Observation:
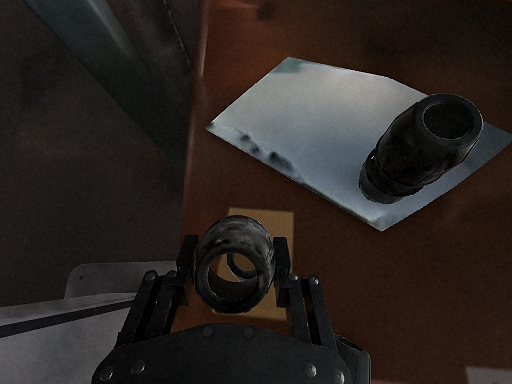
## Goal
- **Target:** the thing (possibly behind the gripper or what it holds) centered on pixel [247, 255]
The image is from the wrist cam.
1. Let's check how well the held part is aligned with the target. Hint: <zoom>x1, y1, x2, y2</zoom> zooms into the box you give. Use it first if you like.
<zoom>190, 180, 300, 290</zoom>
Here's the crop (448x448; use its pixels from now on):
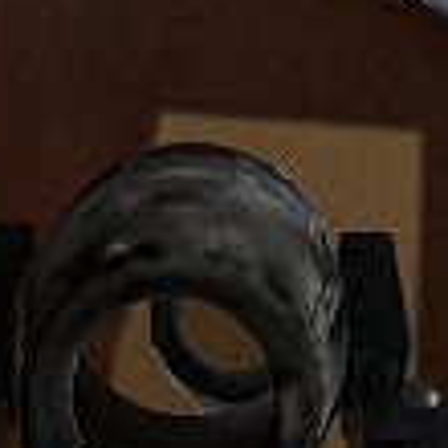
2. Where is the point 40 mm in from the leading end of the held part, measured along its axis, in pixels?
[174, 382]
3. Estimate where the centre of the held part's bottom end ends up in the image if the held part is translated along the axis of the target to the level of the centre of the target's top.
[234, 304]
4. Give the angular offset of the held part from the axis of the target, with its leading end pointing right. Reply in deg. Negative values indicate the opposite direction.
-8.6
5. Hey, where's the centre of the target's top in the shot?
[234, 308]
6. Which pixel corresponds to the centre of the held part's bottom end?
[192, 289]
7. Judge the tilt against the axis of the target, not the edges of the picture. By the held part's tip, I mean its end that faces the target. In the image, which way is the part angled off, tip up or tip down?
Tip up
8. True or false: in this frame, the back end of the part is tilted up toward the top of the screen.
False
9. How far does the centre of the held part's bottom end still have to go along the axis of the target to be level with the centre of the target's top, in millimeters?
Can't tell exactly from nearly end-on: probably 38 to 59 mm. A side view would settle it.
